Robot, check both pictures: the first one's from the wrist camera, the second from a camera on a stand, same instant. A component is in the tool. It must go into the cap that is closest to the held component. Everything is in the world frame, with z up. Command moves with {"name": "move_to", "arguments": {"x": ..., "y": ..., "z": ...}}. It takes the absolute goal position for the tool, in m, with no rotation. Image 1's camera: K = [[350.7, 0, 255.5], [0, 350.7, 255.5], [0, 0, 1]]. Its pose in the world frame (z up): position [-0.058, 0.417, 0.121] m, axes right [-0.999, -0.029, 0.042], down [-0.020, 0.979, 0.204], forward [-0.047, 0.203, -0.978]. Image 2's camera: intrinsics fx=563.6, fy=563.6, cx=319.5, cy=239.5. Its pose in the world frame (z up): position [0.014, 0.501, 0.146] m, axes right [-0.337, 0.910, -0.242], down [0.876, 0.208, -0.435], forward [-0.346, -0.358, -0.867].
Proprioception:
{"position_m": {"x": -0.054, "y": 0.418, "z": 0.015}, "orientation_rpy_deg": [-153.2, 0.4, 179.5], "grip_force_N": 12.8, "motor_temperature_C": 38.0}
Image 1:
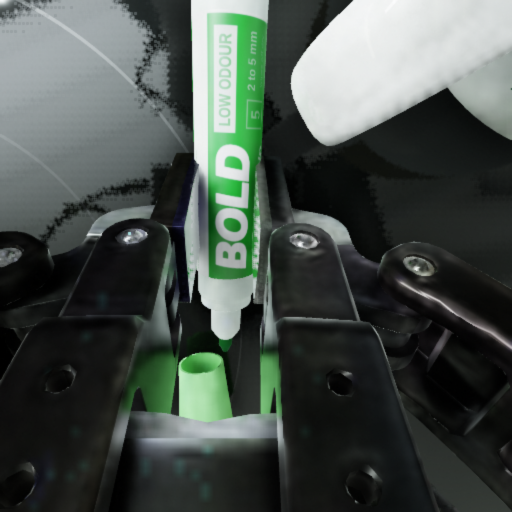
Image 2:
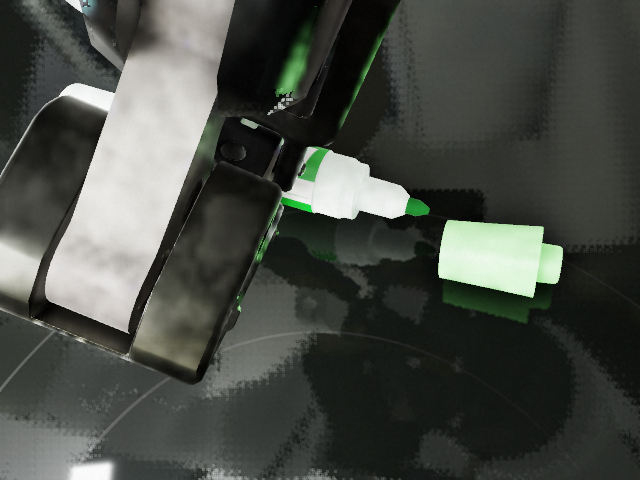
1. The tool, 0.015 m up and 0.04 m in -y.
{"name": "move_to", "arguments": {"x": -0.054, "y": 0.378, "z": 0.030}}
